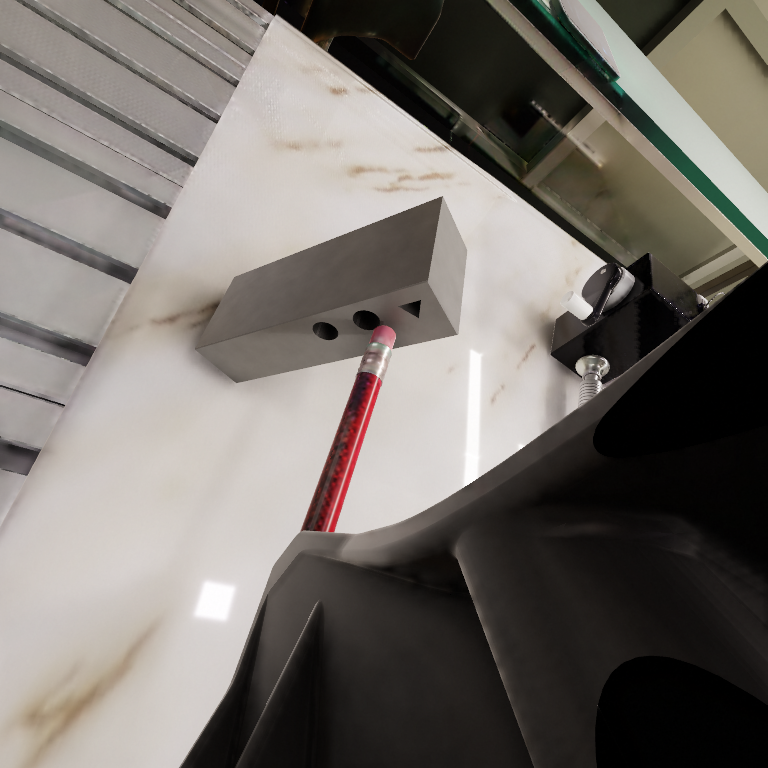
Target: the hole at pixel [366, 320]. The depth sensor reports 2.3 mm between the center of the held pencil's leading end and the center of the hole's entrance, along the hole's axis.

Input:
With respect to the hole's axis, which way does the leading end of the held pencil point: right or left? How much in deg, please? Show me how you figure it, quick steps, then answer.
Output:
Leading end at [385, 331]
50 mm back along its center line: [335, 478]
If it were straight, that would be at [350, 482]
The difference has a component of 15.2 px left
At about 4.08 px/mm, that's 15.2 / 4.08 = 3.7 mm
Its rear end leans asin(3.7 / 50) = 4° that way, so its leading end points right
Answer: Right, 4 degrees
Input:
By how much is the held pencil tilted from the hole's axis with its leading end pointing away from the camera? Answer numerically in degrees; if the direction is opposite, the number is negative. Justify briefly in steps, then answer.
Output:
If it were straight, the held pencil would be seen about 49° from end-on
It's seen about 49° from end-on
Its rear end leans 49 - 49 = 0°
Answer: 0
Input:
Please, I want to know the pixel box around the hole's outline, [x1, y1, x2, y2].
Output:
[352, 310, 380, 330]
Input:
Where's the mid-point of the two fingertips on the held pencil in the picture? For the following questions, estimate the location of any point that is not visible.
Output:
[308, 555]
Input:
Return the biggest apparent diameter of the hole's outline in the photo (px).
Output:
28 px
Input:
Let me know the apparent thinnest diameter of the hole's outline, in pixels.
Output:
19 px
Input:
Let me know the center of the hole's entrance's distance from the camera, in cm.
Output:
13.8 cm
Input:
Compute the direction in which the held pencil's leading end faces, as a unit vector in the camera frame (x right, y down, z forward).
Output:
[0.25, -0.79, 0.57]
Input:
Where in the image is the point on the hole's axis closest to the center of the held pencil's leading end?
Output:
[365, 325]
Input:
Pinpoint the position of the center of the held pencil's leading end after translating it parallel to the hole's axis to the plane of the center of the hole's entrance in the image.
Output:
[386, 326]
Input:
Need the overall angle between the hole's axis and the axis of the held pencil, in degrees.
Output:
4 degrees
